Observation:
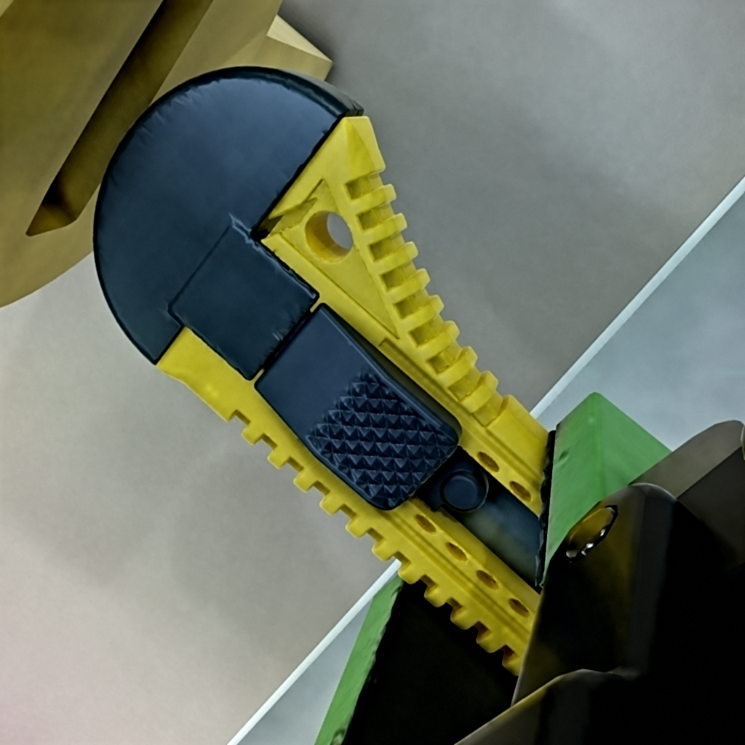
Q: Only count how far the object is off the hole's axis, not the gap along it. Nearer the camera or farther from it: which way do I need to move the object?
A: Farther from it.
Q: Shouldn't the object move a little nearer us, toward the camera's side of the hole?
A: No
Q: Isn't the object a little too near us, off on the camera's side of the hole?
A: Yes
